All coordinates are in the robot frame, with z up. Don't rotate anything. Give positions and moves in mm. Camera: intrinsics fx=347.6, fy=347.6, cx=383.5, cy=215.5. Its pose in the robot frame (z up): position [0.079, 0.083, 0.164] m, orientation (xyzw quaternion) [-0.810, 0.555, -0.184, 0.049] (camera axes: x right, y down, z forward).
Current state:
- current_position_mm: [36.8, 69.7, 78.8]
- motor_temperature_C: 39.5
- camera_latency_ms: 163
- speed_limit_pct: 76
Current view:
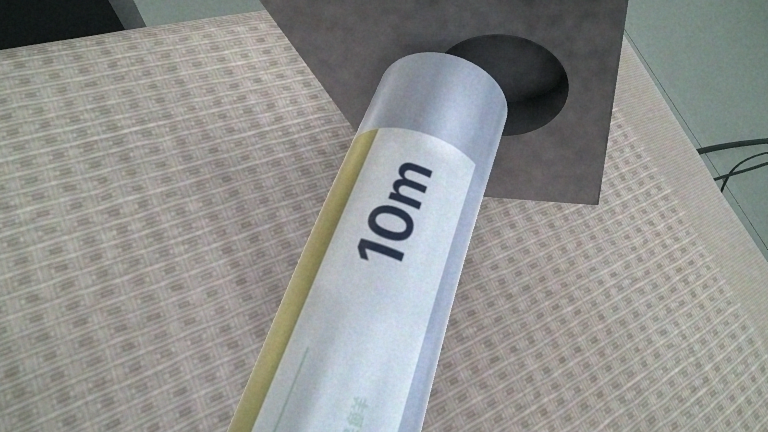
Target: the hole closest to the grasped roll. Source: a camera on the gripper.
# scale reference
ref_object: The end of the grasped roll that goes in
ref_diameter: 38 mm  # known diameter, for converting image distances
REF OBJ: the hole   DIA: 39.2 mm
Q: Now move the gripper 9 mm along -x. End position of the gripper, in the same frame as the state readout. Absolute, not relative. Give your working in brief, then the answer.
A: Now at [36.8, 69.7, 78.8]
Move by [-9.0, 0.0, 0.0]
x: 36.8 - 9.0 = 27.8
y: 69.7 + 0.0 = 69.7
z: 78.8 + 0.0 = 78.8
Final answer: [27.8, 69.7, 78.8]

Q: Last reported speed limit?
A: 76%

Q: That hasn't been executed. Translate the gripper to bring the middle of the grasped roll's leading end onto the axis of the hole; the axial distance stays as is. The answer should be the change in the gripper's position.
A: [0.0, -13.2, 4.2]
